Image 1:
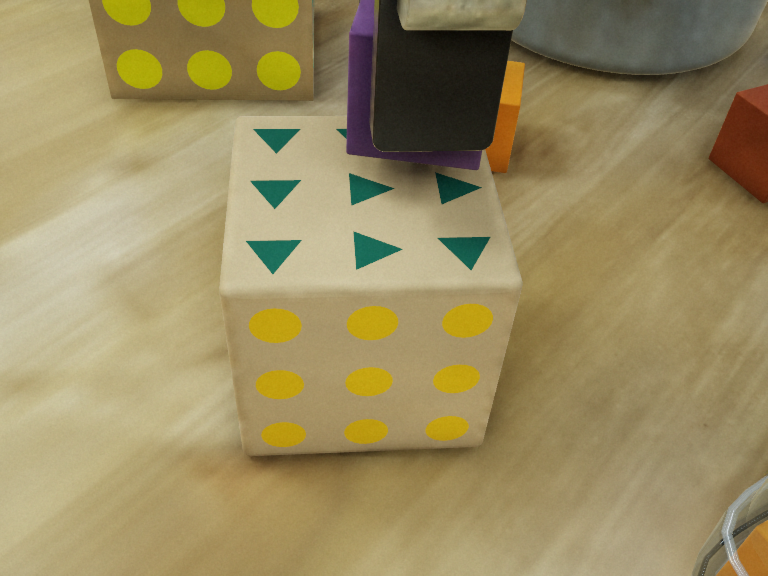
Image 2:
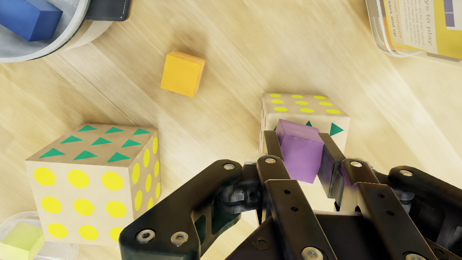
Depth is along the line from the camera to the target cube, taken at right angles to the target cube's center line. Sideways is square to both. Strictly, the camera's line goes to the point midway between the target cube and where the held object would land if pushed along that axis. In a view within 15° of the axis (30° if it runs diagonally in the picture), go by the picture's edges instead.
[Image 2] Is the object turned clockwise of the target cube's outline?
Yes.

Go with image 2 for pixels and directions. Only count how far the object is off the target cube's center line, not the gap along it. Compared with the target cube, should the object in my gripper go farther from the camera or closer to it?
It should go farther from the camera.

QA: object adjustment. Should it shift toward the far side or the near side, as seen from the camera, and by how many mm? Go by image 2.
Far side, 14.9 mm

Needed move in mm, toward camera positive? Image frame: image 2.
-14.9 mm

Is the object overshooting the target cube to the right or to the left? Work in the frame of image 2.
left

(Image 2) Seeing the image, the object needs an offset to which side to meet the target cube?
The right
